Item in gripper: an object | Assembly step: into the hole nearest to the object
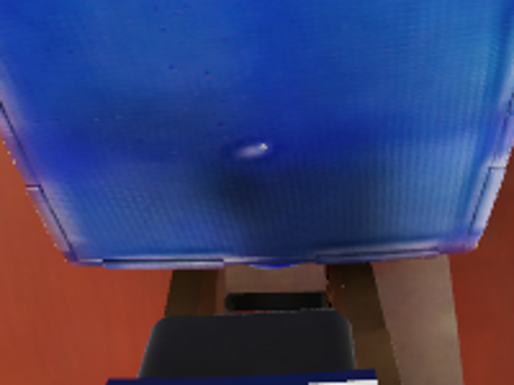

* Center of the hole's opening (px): (278, 301)
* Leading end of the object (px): (275, 263)
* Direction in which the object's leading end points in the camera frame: [0.07, 0.69, 0.72]
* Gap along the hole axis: 16.0 mm
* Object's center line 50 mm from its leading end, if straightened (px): (263, 121)
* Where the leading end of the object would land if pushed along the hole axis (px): (277, 294)
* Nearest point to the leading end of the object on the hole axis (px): (276, 270)

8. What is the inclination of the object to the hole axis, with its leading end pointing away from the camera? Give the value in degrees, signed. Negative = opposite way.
1

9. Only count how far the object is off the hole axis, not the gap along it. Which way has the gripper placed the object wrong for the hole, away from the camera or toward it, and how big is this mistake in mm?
Away from the camera, 1.7 mm.

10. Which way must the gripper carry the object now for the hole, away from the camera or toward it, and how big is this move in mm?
Toward the camera, 1.7 mm.
